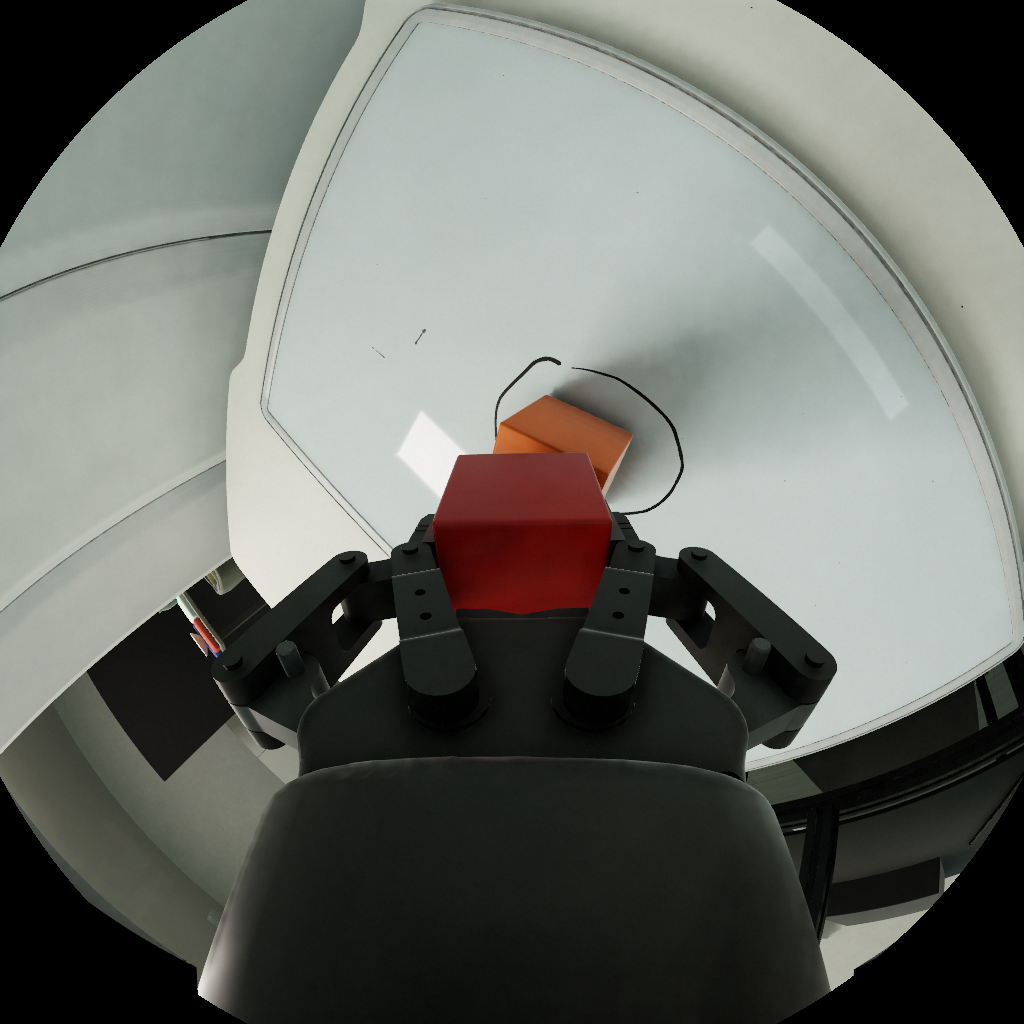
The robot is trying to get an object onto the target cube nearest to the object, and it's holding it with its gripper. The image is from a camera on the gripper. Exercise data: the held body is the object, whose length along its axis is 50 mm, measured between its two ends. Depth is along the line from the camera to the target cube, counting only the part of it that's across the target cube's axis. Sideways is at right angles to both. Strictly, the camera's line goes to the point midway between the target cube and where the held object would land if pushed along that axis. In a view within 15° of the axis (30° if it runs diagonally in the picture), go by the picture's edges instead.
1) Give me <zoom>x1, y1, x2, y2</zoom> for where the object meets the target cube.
<zoom>350, 300, 680, 630</zoom>
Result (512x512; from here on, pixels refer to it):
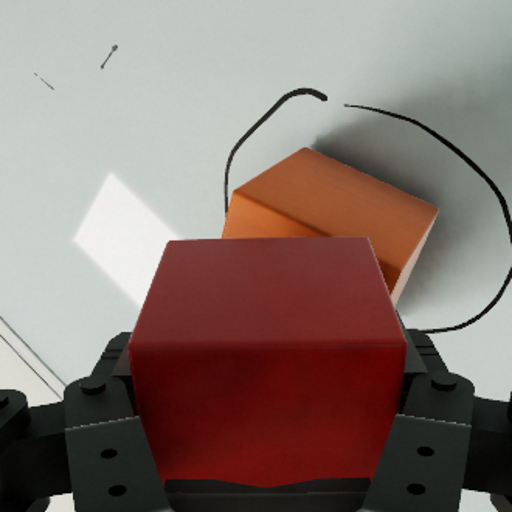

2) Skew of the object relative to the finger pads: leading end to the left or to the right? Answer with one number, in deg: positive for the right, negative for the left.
0

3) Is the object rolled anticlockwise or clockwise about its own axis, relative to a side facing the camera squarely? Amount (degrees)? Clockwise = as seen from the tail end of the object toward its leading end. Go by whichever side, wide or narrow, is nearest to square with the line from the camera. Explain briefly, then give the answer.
Across its leading end, its midline runs from (175, 325) to (363, 322)
Square to the camera, that would run from (175, 323) to (363, 324)
So it's rolled about 1° anticlockwise
Answer: 1° anticlockwise

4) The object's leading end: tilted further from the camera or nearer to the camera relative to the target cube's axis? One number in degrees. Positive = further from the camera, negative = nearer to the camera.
17

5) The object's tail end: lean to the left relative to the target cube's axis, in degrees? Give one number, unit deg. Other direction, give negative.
-20

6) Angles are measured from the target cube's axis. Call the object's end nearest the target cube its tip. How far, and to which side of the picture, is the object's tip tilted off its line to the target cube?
20° to the left

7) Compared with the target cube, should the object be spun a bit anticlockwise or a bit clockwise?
clockwise

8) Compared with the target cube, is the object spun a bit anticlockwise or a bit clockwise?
anticlockwise
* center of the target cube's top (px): (287, 302)
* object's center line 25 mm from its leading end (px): (269, 378)
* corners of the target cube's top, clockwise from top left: (231, 189), (401, 271), (337, 405), (196, 328)
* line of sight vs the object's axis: 30°
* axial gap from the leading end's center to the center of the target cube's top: 12.8 mm
